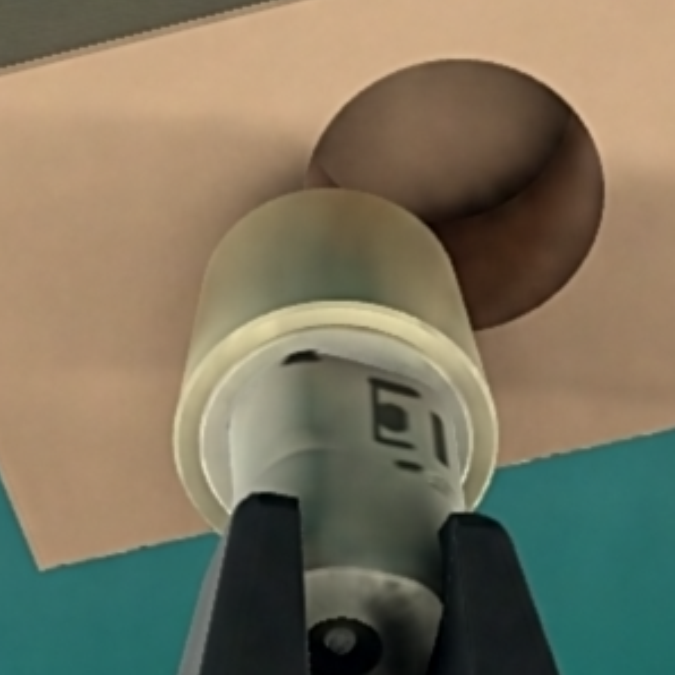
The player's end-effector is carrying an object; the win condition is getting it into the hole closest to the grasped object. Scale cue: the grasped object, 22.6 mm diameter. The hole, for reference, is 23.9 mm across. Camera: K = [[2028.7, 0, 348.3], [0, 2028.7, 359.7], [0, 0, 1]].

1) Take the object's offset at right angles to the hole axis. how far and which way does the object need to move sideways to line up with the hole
10 mm right
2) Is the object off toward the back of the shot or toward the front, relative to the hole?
Toward the back
